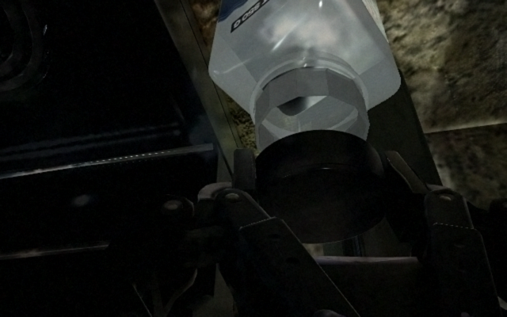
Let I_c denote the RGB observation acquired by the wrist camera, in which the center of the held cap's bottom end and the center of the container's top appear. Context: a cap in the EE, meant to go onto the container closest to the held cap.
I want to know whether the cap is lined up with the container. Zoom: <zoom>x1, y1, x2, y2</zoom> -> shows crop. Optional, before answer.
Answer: <zoom>190, 40, 420, 270</zoom>
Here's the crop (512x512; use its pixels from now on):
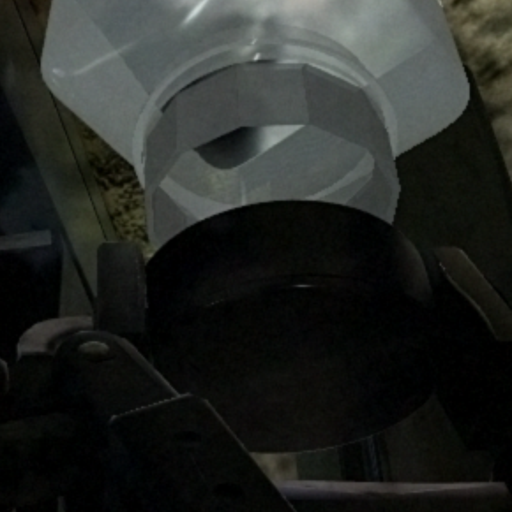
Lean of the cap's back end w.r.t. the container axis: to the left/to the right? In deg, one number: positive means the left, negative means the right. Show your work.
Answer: Leading end at [278, 298]
10 mm back along its center line: [284, 341]
If it were straight, that would be at [282, 341]
The difference has a component of 1.4 px to the right
At about 5.53 px/mm, that's 1.4 / 5.53 = 0.3 mm
Its back end leans asin(0.3 / 10) = 2° that way, so its leading end points to the left
=> -2
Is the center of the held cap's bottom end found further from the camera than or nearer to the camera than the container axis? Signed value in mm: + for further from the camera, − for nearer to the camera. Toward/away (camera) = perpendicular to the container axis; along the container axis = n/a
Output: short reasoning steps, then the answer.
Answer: Leading end at [278, 298], container at [269, 215]
Gap along the axis ≈ 14.6 mm
Pushed straight on, it lands at [272, 241]
Its miss has a component of 26.7 px further from the camera
Scale that way ≈ 3.38 px/mm
Offset = 26.7 / 3.38 = 7.9 mm
=> +7.9
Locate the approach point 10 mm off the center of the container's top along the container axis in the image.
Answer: [273, 253]
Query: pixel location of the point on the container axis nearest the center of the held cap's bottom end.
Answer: [275, 272]
